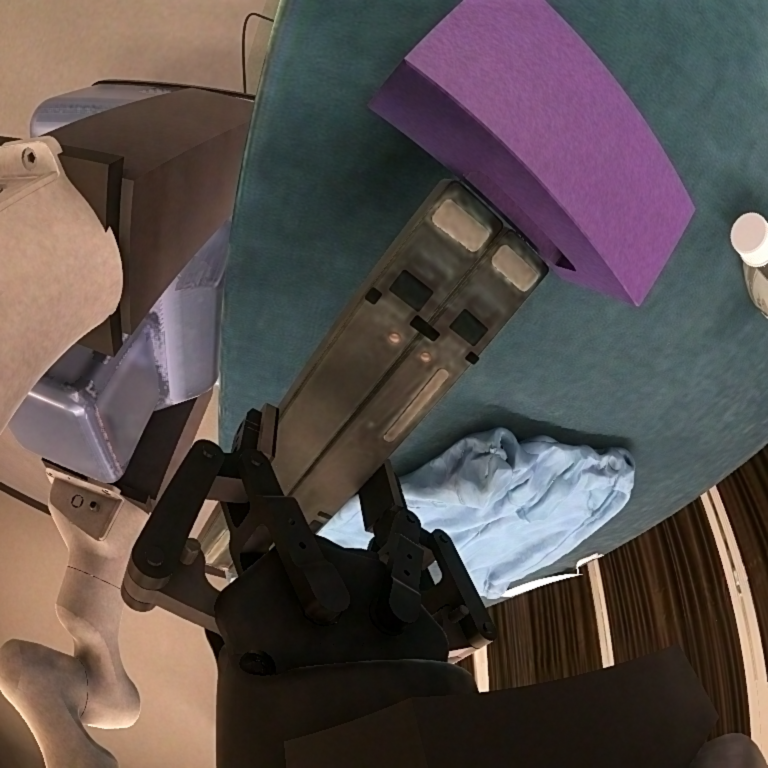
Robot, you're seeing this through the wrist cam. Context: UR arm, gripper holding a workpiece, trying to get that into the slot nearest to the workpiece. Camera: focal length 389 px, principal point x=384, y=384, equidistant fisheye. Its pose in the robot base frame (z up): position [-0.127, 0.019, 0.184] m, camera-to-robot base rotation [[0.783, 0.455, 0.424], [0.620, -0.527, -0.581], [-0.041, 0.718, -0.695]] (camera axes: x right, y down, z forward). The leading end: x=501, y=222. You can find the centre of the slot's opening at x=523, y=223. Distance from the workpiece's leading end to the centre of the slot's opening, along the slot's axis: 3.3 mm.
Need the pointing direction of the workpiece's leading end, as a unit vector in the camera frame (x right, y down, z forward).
[0.60, -0.72, -0.35]

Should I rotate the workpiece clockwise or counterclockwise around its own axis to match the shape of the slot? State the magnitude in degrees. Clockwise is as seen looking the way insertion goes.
0°

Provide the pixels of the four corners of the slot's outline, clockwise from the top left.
x=460, y=174, x=481, y=170, x=579, y=272, x=554, y=265

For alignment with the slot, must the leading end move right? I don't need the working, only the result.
yes

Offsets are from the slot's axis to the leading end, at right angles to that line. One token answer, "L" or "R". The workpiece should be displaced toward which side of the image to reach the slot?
R

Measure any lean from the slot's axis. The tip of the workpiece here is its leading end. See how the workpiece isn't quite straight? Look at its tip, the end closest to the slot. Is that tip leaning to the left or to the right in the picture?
Right

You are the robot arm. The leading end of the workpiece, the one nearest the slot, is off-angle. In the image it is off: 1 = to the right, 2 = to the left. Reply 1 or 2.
1

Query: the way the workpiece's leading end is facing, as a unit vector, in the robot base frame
[-0.01, 0.95, -0.30]

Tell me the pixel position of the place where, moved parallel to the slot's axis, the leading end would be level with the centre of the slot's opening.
x=506, y=216

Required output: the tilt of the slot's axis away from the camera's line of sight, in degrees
71

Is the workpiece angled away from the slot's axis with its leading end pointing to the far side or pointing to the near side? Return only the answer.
near side

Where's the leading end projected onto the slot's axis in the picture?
x=519, y=229

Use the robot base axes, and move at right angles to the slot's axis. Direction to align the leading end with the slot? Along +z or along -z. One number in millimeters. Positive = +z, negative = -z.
+8

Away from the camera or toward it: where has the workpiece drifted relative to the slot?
Away from it

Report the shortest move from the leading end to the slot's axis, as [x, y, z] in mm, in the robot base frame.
[3.6, 3.9, 8.0]
